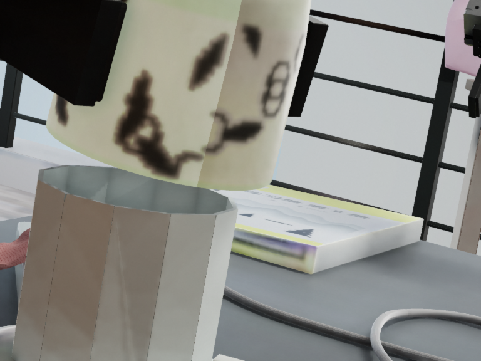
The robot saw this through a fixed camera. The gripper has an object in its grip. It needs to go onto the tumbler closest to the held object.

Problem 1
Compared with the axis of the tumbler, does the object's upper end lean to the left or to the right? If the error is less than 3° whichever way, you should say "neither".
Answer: Right
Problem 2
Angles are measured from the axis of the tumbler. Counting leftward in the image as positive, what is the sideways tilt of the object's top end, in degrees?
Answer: -5°
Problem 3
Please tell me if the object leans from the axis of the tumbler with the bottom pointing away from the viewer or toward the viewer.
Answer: Away
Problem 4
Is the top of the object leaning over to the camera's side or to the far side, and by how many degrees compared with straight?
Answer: To the camera's side, 4 degrees.
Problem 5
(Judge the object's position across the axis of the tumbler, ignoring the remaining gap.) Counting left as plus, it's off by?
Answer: -4.4 mm
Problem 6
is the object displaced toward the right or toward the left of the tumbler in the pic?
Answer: toward the right
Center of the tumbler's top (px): (137, 189)
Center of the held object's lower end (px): (159, 150)
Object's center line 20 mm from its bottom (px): (176, 82)
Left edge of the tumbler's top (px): (37, 172)
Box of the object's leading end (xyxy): [46, 113, 271, 190]
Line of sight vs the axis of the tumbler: 79°
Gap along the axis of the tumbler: 12.6 mm
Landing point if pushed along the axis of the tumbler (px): (152, 193)
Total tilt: 6°
